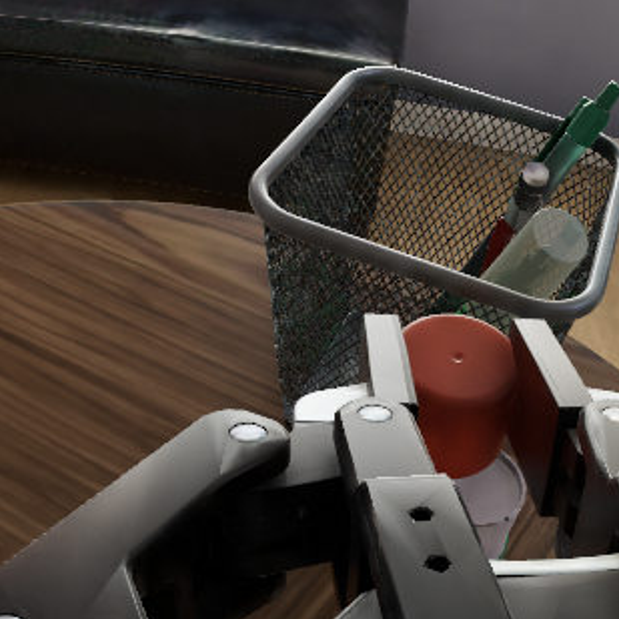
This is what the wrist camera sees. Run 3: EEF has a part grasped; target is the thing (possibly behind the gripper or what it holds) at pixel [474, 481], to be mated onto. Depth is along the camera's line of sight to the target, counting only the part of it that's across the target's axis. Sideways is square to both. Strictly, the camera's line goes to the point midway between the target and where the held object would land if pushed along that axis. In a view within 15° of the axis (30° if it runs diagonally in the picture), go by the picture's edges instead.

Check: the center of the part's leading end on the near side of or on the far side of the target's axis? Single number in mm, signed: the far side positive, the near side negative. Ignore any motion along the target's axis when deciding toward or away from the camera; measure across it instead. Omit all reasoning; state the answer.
0.3
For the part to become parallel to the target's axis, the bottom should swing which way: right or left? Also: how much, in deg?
4° left
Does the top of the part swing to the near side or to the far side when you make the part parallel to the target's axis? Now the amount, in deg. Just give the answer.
0°
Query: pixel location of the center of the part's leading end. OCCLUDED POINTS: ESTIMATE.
(441, 429)
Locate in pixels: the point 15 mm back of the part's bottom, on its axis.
(452, 380)
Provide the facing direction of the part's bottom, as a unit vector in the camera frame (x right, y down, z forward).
[-0.07, 0.77, 0.64]
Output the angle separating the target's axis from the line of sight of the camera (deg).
38
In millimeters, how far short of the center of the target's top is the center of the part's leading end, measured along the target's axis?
12.2 mm
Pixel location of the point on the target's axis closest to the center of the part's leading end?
(488, 448)
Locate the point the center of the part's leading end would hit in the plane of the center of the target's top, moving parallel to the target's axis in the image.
(429, 463)
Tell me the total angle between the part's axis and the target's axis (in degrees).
4
